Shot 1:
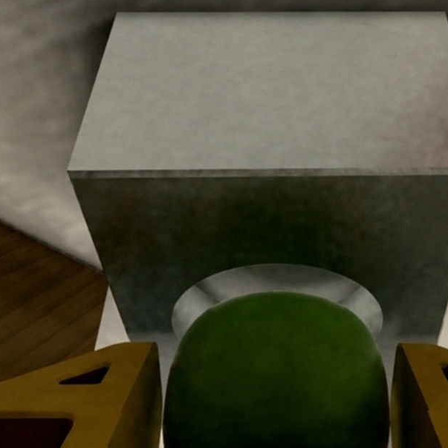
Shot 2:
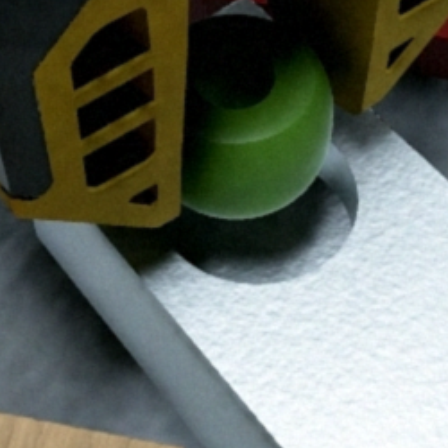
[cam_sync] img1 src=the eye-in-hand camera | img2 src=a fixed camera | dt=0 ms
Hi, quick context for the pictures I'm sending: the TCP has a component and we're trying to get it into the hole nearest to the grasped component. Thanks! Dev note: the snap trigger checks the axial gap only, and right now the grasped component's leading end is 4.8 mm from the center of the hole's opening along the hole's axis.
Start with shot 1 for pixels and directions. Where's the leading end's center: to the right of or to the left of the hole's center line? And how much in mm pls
0.2 mm right
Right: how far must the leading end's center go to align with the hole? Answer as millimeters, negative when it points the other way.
-0.2
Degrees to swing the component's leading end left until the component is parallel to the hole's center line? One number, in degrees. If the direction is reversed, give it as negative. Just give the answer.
0.3
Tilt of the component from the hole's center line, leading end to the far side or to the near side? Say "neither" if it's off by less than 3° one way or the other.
neither
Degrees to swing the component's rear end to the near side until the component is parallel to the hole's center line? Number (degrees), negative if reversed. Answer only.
1.2
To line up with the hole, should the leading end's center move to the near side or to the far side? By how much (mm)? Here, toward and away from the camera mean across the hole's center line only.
5.4 mm to the far side
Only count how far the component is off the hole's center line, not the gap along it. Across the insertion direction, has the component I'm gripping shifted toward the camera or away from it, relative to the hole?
It has shifted toward the camera.
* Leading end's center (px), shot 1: (279, 335)
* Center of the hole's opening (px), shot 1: (278, 325)
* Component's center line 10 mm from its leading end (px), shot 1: (277, 405)
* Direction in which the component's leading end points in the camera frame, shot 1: [-0.02, -0.74, 0.67]
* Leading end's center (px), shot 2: (233, 153)
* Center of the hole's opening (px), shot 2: (253, 194)
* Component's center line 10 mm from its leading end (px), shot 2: (234, 115)
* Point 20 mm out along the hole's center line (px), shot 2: (254, 118)
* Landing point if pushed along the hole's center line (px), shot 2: (233, 170)
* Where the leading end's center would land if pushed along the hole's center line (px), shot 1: (279, 305)
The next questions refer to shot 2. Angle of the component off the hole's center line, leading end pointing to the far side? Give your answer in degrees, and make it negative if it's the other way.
1.2
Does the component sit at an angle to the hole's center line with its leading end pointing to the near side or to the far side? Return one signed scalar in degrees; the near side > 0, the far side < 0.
-1.2
